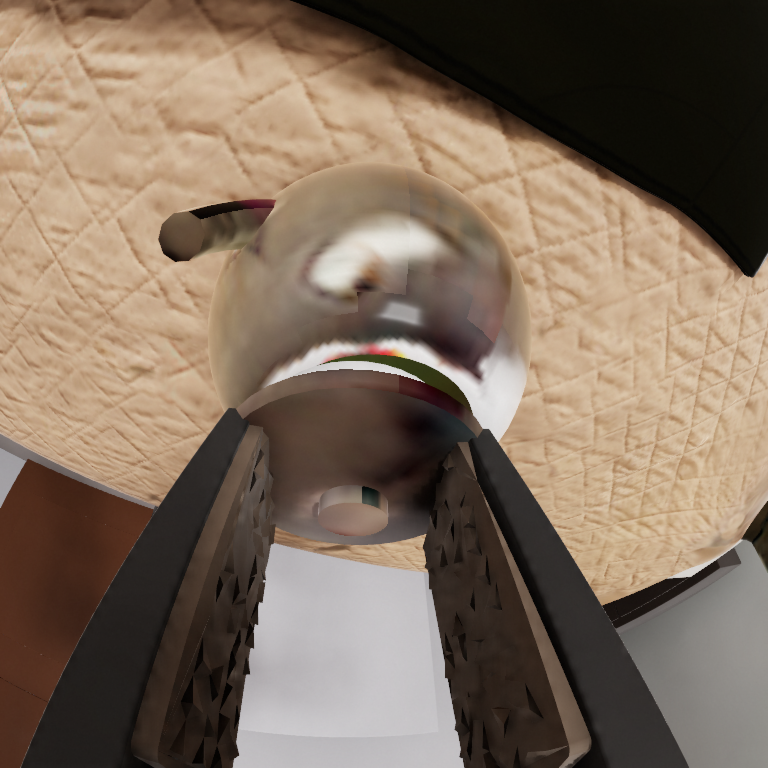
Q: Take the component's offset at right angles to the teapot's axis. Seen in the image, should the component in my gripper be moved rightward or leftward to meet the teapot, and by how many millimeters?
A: Rightward, 3.0 mm

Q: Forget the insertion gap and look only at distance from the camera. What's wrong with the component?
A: Too close to the camera.

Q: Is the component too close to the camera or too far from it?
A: Too close
